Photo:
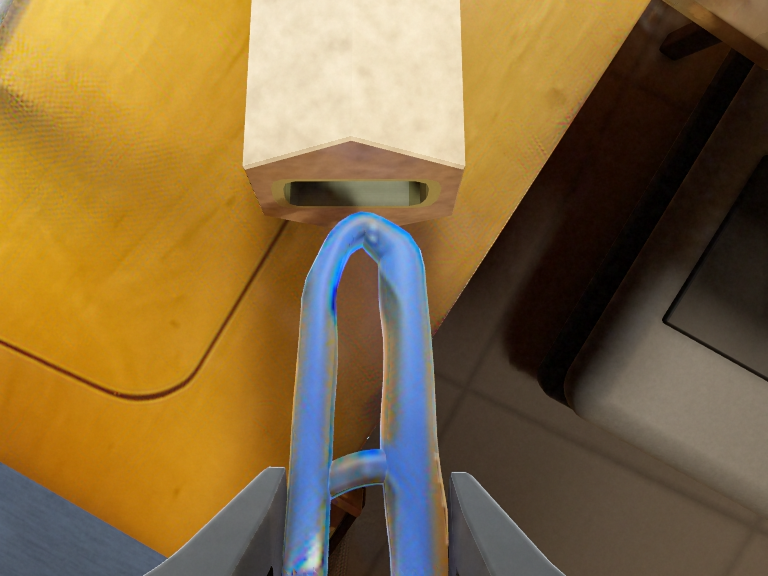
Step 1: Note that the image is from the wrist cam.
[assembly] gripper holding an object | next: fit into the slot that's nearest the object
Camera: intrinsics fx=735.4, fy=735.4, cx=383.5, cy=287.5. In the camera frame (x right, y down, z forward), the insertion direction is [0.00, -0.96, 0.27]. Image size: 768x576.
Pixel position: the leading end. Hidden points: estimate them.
(365, 217)
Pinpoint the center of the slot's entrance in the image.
(356, 194)
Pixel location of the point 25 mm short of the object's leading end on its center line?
(363, 353)
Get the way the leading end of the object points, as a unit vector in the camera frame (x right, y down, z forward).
[0.00, -0.94, 0.33]
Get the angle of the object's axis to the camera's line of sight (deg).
65°
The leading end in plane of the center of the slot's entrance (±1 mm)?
No
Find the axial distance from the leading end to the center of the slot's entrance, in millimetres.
8.1 mm
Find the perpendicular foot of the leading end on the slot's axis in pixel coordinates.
(355, 233)
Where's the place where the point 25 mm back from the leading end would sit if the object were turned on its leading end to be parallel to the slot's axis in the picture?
(364, 355)
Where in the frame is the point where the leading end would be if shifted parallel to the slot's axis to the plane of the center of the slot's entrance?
(365, 175)
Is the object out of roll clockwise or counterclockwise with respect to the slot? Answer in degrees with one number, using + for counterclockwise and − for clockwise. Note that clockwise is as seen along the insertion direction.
-1
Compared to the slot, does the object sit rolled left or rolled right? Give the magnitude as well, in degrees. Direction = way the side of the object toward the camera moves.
Right, 1°
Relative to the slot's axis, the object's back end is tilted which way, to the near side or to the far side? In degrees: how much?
Near side, 4°
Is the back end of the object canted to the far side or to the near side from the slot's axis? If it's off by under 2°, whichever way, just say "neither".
Near side
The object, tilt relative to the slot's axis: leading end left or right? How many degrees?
0°
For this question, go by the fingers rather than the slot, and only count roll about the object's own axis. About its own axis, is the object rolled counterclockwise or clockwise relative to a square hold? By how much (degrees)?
0°
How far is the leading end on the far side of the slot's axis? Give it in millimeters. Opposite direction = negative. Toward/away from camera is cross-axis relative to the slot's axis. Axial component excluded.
-8.8
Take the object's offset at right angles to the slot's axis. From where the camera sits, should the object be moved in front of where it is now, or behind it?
behind
